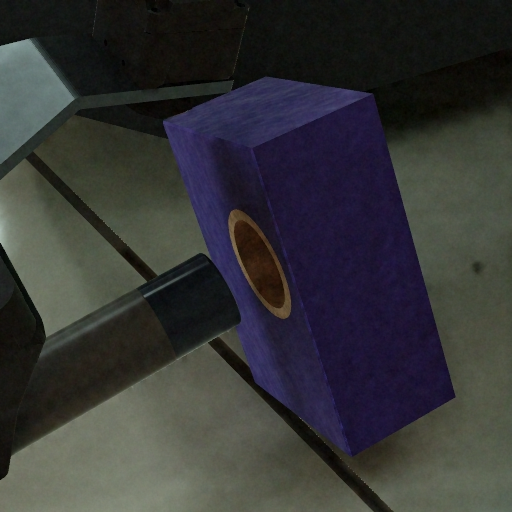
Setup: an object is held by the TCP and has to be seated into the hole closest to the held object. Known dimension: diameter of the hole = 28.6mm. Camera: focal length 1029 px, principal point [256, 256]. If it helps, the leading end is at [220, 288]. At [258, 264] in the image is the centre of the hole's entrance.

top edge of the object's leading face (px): [200, 252]
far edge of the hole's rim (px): [246, 270]
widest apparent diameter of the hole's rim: 97 px
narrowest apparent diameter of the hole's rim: 30 px
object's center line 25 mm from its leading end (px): [146, 329]
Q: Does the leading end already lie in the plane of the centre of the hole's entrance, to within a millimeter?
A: no
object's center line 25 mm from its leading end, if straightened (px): [144, 325]
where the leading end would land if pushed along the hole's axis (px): [256, 270]
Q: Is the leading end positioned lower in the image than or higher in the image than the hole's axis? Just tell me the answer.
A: lower
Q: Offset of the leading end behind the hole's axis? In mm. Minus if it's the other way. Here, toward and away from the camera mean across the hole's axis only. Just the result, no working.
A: 4
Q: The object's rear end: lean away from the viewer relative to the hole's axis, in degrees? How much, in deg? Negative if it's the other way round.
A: 4
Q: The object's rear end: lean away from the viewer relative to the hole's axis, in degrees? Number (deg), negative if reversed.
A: 4
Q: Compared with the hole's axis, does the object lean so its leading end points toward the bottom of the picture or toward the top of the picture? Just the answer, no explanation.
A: up
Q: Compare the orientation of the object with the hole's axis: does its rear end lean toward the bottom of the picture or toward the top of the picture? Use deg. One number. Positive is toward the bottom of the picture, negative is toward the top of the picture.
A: 3
